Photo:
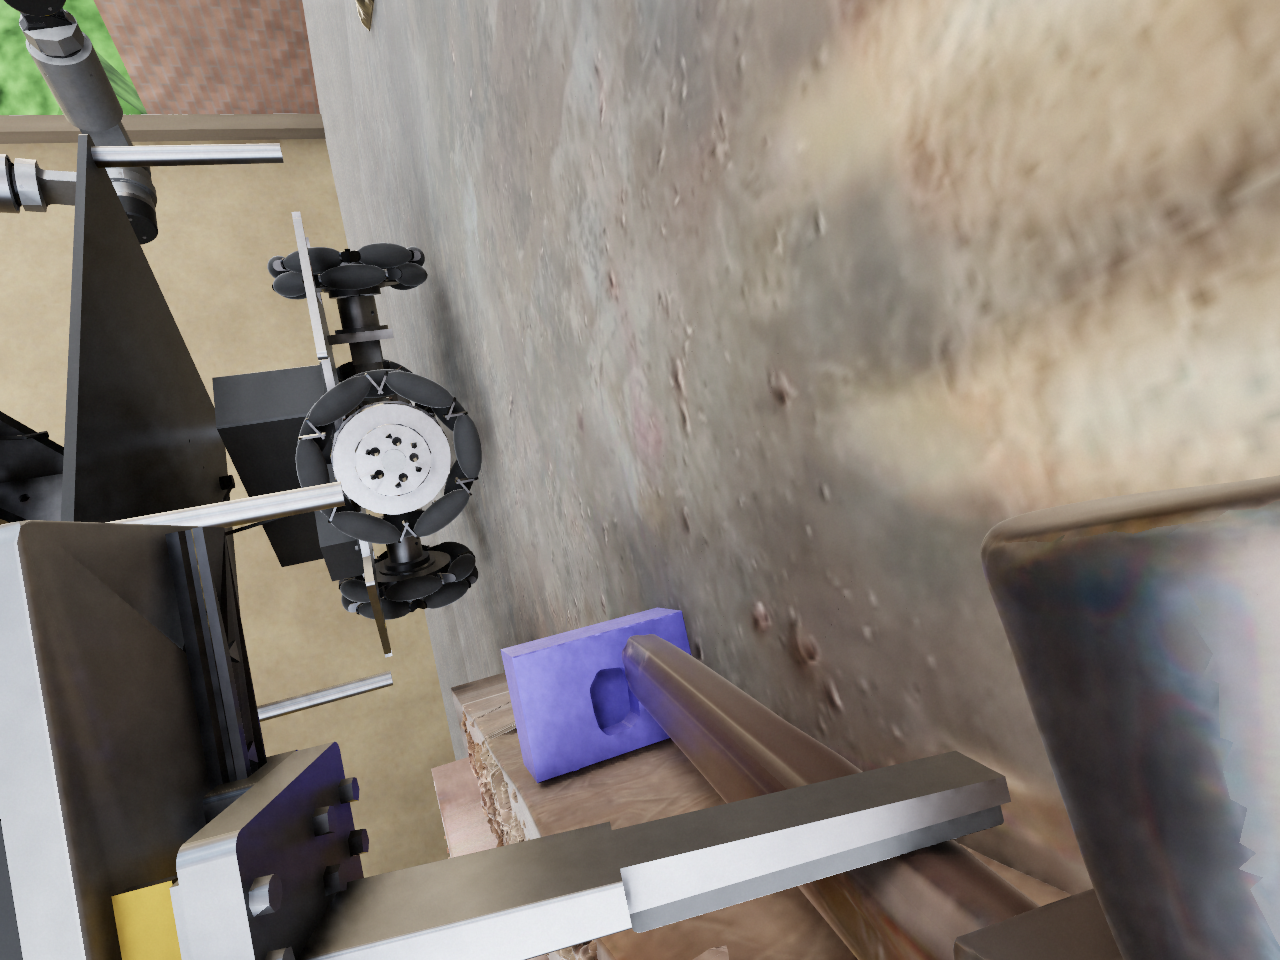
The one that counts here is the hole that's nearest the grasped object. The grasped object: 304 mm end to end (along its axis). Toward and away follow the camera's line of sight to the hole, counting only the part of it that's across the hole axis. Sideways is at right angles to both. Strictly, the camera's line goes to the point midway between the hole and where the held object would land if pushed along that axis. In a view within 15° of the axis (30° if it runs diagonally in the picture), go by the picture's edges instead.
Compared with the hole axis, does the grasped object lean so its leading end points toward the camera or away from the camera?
away
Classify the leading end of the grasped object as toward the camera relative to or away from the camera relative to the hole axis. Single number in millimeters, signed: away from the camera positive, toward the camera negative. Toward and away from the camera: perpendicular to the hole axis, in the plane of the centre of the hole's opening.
4.0
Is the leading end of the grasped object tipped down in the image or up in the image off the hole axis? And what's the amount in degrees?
up, 5.8 deg
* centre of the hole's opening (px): (615, 699)
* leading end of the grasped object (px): (645, 663)
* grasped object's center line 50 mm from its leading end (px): (667, 683)
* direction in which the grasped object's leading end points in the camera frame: [-0.17, 0.09, 0.98]
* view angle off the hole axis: 20.0 deg
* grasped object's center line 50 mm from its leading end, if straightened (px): (687, 678)
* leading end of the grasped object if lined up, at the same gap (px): (620, 702)
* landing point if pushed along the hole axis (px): (639, 661)
